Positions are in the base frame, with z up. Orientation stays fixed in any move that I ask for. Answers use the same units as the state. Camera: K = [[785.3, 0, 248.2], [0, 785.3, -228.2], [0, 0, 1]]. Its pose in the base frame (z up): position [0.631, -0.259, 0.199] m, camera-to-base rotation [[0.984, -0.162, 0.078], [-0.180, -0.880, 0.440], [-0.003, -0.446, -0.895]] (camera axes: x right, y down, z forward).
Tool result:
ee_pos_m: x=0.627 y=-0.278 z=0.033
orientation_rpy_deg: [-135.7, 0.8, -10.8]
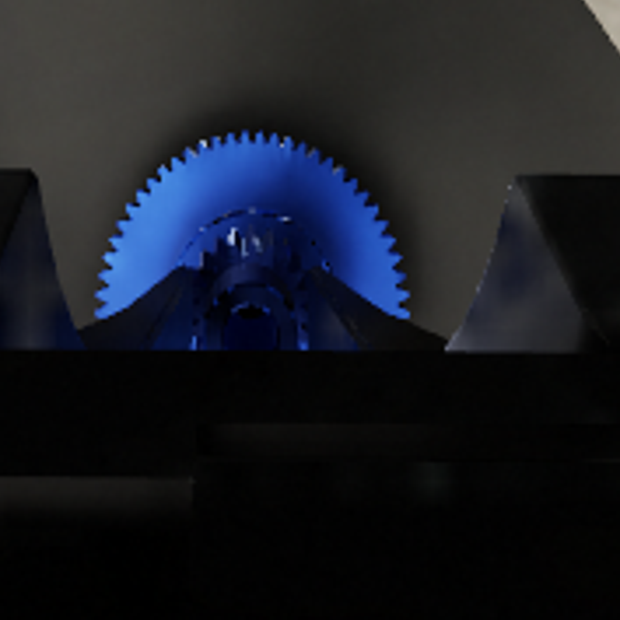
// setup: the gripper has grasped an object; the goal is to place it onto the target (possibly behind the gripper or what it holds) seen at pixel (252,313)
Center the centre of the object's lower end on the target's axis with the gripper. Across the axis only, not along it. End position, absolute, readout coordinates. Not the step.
x=0.627 y=-0.282 z=0.033

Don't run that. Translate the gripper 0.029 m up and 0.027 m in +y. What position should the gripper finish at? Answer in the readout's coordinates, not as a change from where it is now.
x=0.627 y=-0.251 z=0.062
